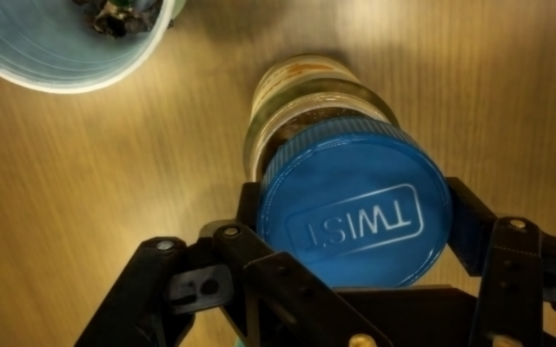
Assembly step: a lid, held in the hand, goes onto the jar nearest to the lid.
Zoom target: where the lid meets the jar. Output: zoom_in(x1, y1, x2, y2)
zoom_in(180, 7, 520, 347)
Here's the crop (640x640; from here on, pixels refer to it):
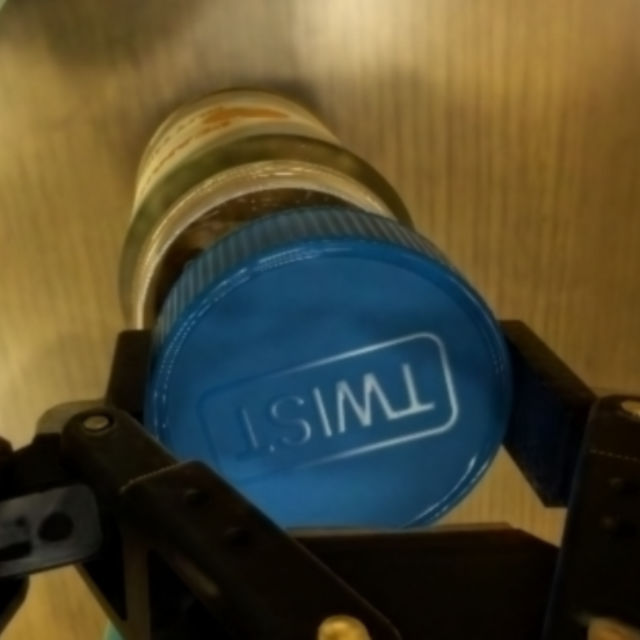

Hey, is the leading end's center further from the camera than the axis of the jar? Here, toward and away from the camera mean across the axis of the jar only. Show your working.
Leading end at (314, 368), jar at (280, 324)
Gap along the axis ≈ 5.6 mm
Pushed straight on, it lands at (310, 357)
Its miss has a component of 40.4 px further from the camera
Scale that way ≈ 4.05 px/mm
Offset = 40.4 / 4.05 = 10.0 mm
So: yes

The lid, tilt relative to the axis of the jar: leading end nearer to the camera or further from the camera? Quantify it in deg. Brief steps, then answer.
Leading end at (314, 368)
10 mm back along its center line: (321, 390)
If it were straight, that would be at (322, 390)
The difference has a component of 0.3 px nearer to the camera
At about 4.25 px/mm, that's 0.3 / 4.25 = 0.1 mm
Its back end leans asin(0.1 / 10) = 1° that way, so its leading end points further from the camera
So: further, 1 degree
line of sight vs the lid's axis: 28 degrees
